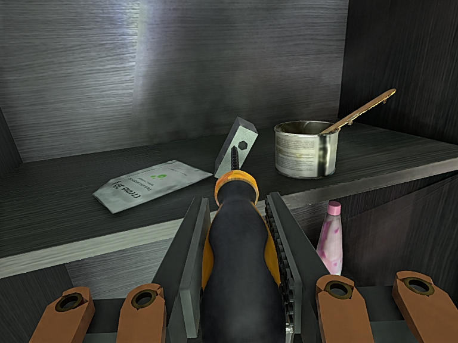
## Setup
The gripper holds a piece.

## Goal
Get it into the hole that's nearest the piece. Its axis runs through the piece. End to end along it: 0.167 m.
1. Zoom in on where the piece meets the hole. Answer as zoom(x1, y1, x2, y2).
zoom(200, 90, 300, 190)
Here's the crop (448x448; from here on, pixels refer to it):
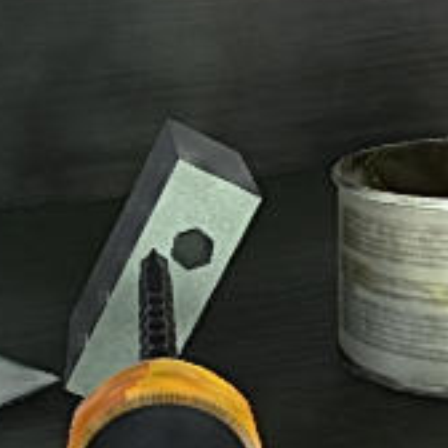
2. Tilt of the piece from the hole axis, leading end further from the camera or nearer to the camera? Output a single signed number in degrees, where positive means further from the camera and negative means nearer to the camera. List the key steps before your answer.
Leading end at (153, 253)
50 mm back along its center line: (159, 372)
If it were straight, that would be at (166, 347)
The difference has a component of 23.7 px further from the camera
At about 6.06 px/mm, that's 23.7 / 6.06 = 3.9 mm
Its rear end leans asin(3.9 / 50) = 4° that way, so its leading end points nearer to the camera
Final answer: -4
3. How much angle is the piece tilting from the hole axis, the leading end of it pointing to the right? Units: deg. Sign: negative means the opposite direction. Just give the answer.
2
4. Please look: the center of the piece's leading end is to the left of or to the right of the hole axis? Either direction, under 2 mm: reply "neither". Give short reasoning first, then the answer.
Leading end at (153, 253), hole at (192, 249)
Gap along the axis ≈ 26.5 mm
Pushed straight in, it lands at (148, 217)
Its miss has a component of 36.9 px to the left
Scale that way ≈ 4.62 px/mm
Offset = 36.9 / 4.62 = 8.0 mm
Final answer: Left
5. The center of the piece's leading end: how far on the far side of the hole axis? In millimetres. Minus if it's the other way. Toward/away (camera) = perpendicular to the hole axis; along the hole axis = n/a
-8.9
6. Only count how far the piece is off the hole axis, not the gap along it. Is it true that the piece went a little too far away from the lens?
No
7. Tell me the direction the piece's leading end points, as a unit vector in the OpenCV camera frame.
[0.00, -0.46, 0.89]
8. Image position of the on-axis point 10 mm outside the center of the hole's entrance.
(196, 262)
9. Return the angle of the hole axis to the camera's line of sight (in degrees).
17
